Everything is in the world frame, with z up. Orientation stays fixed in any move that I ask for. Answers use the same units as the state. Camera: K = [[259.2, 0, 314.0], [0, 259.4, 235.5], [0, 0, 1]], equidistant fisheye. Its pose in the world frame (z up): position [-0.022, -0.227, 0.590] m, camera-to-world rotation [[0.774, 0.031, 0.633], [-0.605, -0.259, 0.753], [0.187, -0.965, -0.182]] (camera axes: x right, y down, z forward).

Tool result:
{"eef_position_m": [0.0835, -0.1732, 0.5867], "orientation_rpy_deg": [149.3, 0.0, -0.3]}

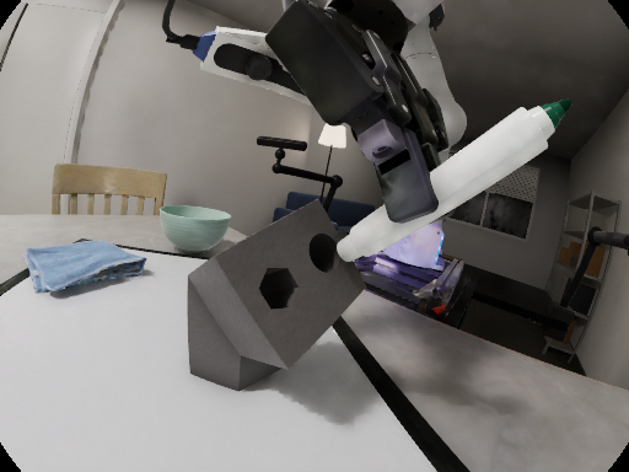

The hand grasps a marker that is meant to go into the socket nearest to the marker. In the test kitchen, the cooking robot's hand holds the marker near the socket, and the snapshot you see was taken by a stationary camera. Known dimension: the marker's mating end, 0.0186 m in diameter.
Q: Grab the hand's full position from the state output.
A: [0.0835, -0.1732, 0.5867]
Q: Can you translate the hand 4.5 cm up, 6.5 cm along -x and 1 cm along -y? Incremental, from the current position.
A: [-0.0650, -0.0100, 0.0450]
